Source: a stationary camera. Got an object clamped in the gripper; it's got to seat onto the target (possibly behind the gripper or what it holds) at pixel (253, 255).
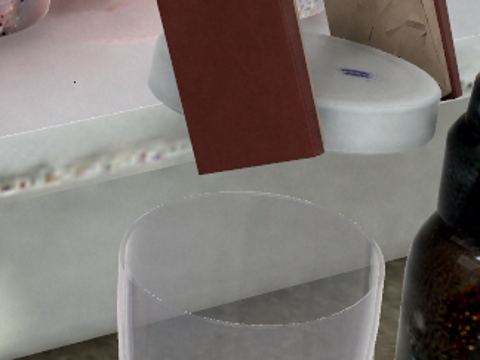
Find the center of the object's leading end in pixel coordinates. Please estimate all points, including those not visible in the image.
[291, 107]
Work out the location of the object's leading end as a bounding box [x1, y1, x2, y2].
[147, 63, 434, 155]
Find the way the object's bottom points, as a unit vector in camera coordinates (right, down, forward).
[-0.19, 0.95, 0.25]
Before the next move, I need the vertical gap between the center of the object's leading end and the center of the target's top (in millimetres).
26.7 mm
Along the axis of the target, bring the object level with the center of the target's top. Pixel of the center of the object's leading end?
[280, 231]
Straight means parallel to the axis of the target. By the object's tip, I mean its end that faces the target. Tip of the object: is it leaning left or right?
Left.
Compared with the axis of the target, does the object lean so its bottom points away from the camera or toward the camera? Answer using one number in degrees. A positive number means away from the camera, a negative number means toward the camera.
-12
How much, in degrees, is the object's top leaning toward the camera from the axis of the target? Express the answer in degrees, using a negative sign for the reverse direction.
-12
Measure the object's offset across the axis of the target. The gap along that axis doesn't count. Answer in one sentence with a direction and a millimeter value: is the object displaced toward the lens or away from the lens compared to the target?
It is displaced 9.9 mm away from the lens.
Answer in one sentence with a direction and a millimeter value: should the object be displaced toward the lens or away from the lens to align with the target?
It should be displaced 9.9 mm toward the lens.
